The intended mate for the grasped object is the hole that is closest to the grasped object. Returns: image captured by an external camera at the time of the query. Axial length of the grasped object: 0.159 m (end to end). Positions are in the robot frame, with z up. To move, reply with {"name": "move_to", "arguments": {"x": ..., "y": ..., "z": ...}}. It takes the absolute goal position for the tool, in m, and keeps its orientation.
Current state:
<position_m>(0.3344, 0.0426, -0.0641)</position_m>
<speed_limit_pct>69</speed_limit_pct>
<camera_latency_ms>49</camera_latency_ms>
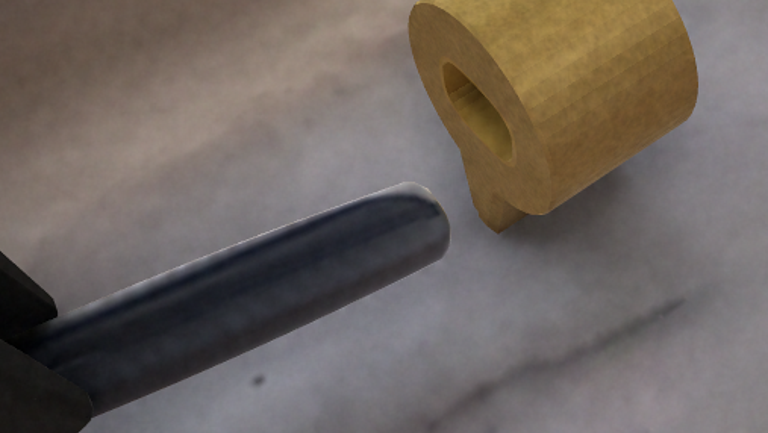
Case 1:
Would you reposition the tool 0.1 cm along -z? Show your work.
Now at (0.3344, 0.0426, -0.0641)
Move by (0.0000, 0.0000, -0.0010)
x: 0.3344 + 0.0000 = 0.3344
y: 0.0426 + 0.0000 = 0.0426
z: -0.0641 - 0.0010 = -0.0651
Answer: {"name": "move_to", "arguments": {"x": 0.3344, "y": 0.0426, "z": -0.0651}}
